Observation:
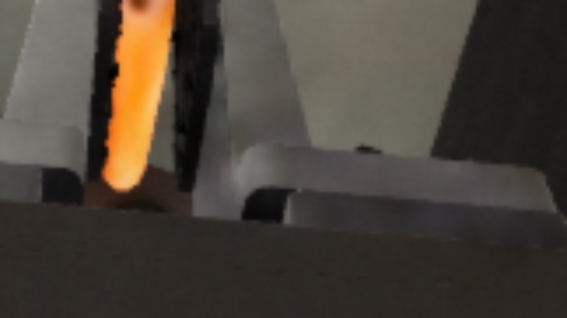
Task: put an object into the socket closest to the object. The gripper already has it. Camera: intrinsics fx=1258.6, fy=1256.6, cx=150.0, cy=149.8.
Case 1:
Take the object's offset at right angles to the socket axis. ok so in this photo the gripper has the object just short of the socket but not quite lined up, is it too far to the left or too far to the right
too far to the left

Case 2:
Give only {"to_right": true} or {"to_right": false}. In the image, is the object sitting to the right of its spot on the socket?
{"to_right": false}

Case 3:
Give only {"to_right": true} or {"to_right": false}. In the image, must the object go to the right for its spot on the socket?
{"to_right": true}

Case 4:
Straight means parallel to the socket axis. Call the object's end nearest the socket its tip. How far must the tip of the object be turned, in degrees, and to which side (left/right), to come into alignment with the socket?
4.3 degrees, left

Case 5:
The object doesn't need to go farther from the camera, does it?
No, it doesn't.

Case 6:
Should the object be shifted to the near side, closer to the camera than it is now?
Yes

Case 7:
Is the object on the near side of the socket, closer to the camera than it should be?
No
